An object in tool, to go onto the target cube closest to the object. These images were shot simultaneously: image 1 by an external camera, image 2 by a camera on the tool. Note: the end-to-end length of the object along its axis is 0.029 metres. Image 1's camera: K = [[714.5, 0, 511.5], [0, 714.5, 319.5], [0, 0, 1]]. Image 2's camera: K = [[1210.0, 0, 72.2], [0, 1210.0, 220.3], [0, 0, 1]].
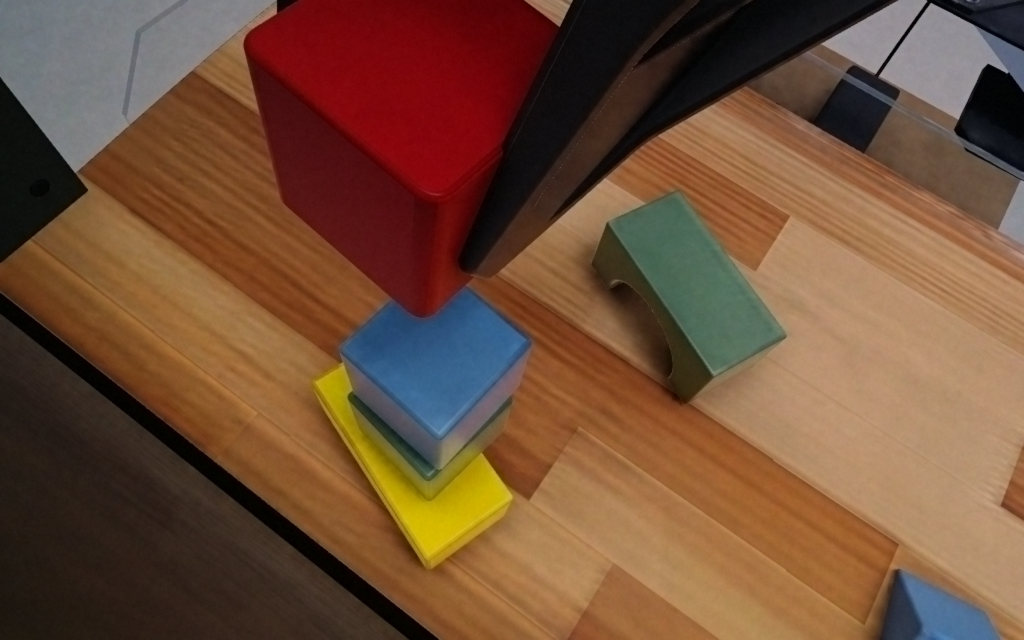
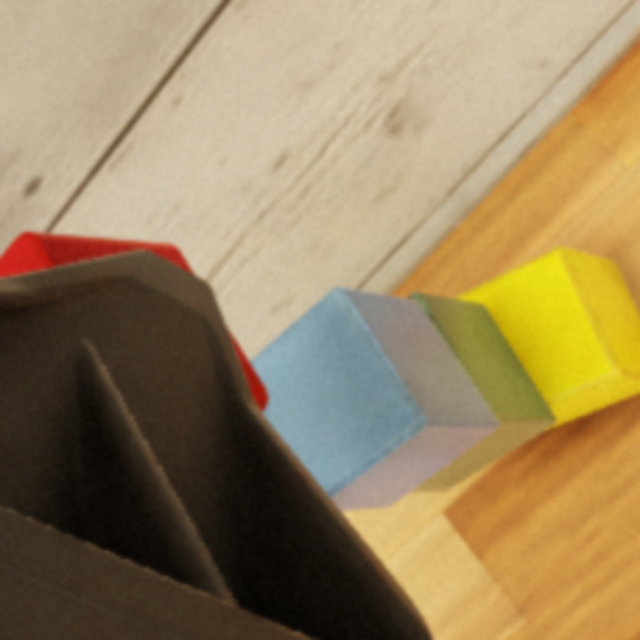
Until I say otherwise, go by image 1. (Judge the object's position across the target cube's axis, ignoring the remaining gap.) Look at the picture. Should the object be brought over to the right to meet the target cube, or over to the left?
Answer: right
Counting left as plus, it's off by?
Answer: 2.5 mm
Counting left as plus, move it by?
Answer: -2.5 mm
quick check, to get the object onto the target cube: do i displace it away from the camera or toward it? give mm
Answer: toward the camera, 3.6 mm
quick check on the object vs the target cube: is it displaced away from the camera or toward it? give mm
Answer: away from the camera, 3.6 mm
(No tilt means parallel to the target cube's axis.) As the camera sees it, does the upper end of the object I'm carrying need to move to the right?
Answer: No
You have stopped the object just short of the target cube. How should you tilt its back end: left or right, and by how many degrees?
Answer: Left, 4°
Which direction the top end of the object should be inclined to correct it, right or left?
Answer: It should be inclined to the left.
